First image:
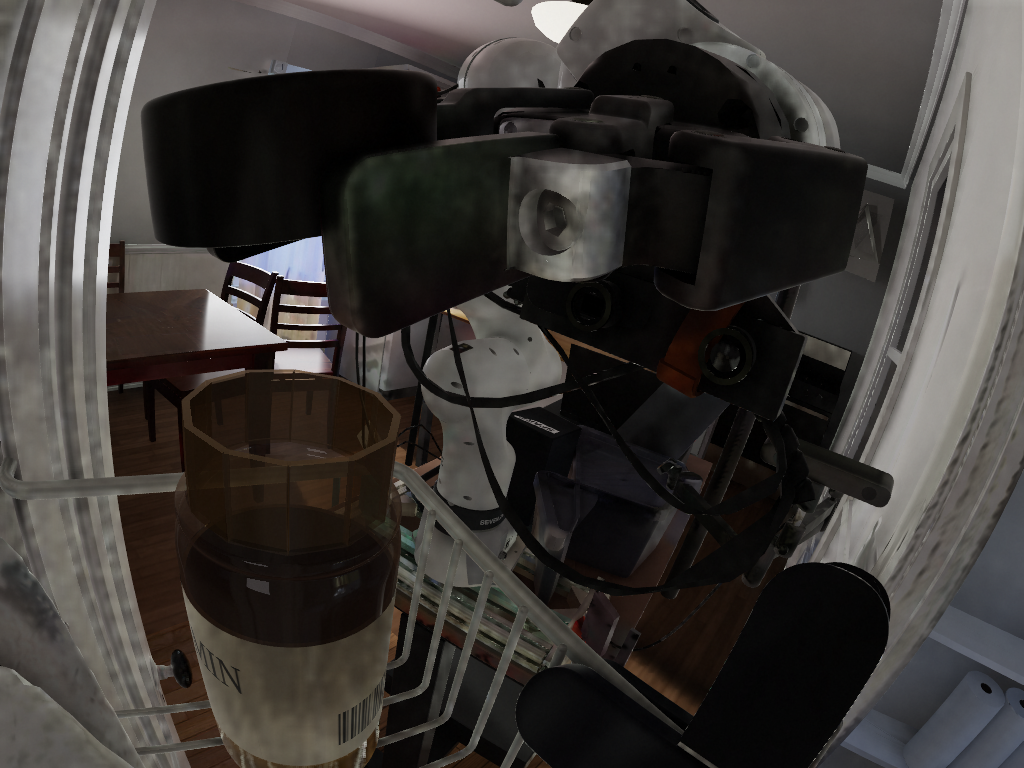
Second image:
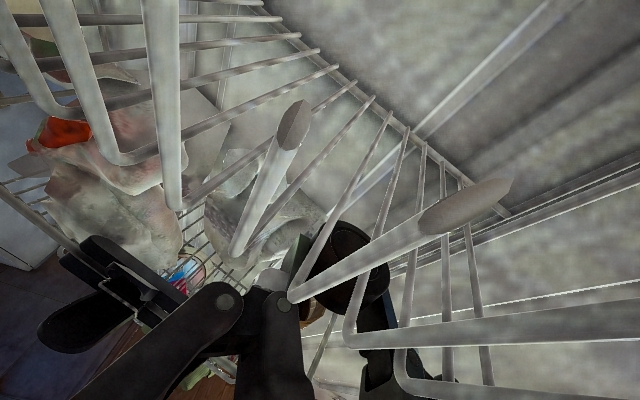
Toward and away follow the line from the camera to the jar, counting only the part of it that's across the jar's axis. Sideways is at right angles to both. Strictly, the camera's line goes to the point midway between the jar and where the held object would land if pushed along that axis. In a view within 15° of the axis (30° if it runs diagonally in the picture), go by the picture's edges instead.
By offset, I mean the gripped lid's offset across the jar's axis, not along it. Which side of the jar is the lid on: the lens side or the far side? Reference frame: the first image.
the far side

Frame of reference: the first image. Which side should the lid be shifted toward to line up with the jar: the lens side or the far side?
the lens side

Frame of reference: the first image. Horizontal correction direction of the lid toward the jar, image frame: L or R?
R

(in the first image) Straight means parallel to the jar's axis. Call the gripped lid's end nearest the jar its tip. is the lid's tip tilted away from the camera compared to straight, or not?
yes

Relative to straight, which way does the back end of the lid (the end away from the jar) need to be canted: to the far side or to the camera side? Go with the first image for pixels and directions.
Far side

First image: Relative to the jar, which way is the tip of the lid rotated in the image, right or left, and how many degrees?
Right, 14 degrees

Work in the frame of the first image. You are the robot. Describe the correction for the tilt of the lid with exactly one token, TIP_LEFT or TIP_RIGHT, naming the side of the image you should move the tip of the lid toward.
TIP_LEFT
